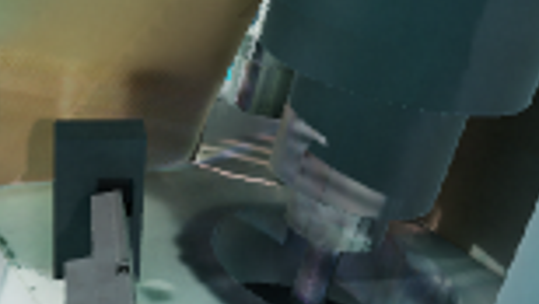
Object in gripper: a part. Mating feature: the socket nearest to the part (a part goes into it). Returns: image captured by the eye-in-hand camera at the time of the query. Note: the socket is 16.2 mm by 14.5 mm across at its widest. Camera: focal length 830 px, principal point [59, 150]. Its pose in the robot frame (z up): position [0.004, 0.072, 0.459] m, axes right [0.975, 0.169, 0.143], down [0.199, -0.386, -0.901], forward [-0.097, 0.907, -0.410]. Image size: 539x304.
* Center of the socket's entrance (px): [114, 197]
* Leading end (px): [109, 207]
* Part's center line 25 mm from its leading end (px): [111, 241]
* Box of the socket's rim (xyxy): [95, 179, 133, 215]
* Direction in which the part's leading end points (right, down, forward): [0.01, -0.42, 0.91]
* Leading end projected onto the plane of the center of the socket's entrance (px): [107, 192]
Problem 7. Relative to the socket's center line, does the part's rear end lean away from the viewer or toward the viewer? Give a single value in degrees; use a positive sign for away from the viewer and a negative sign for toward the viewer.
0.6
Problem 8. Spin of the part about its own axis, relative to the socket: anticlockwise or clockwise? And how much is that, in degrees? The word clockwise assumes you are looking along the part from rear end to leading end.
Can't tell exactly from this view: probably between 2.0 degrees clockwise and 27.0 degrees anticlockwise. I'd look again from closer, or from another side.
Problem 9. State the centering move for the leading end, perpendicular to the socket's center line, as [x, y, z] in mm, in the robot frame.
[3.2, 0.5, -2.1]
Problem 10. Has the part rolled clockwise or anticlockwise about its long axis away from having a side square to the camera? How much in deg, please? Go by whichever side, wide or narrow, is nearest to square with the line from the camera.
Hard to tell from this view: somewhere between 1.0 degrees anticlockwise and 30.0 degrees anticlockwise. A closer look or another angle would help.
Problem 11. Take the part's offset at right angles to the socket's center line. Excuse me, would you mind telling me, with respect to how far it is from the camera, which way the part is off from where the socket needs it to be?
Too near the camera
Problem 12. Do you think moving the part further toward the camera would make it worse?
Yes
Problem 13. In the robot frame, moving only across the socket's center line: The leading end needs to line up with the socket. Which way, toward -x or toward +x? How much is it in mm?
3.2 mm +x
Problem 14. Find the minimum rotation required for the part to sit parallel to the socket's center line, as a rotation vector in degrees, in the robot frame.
[-1, 0, 1]
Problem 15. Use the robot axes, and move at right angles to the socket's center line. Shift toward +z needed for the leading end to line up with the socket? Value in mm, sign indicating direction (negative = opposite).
-2.1
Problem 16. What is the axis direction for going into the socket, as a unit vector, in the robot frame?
[-0.17, 0.99, 0.00]
